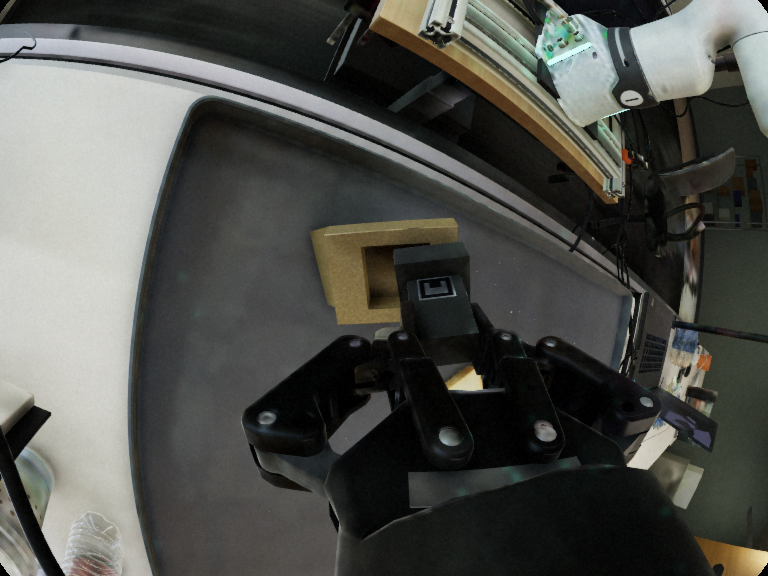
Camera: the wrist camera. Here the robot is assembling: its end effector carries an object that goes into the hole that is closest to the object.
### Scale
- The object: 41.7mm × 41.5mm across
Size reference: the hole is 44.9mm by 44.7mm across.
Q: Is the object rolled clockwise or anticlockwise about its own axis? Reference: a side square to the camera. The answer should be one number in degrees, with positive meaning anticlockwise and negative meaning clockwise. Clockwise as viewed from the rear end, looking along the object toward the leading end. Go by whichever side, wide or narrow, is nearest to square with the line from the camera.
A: -5

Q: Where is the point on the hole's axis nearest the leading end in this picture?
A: (398, 281)

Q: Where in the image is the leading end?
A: (431, 274)

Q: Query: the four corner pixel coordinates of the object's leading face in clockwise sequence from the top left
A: (393, 249), (463, 240), (464, 297), (402, 305)

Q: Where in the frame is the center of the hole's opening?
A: (398, 277)

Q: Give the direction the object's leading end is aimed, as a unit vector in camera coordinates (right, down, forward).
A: [0.02, -0.56, 0.83]

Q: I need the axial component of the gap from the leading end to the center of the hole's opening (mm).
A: 6.6

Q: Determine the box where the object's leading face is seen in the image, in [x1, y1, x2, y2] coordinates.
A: [393, 240, 464, 305]

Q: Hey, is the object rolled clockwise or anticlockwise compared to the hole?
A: anticlockwise

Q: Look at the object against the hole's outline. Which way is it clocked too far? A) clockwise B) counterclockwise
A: B

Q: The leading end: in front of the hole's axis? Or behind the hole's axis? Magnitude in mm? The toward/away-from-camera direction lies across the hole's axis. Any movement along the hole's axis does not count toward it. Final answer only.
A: 2.6 mm in front

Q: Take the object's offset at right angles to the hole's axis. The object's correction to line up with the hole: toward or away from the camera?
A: Away

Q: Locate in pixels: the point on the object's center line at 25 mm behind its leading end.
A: (436, 298)

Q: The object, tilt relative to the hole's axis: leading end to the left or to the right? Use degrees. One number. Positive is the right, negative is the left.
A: 0

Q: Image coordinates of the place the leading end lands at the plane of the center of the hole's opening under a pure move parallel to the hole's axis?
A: (430, 270)

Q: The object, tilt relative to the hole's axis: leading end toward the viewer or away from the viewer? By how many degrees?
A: 8° toward

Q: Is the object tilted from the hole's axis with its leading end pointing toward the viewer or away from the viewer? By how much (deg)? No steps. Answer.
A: 8° toward

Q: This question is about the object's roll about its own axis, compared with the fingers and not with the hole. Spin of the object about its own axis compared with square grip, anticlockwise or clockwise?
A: anticlockwise
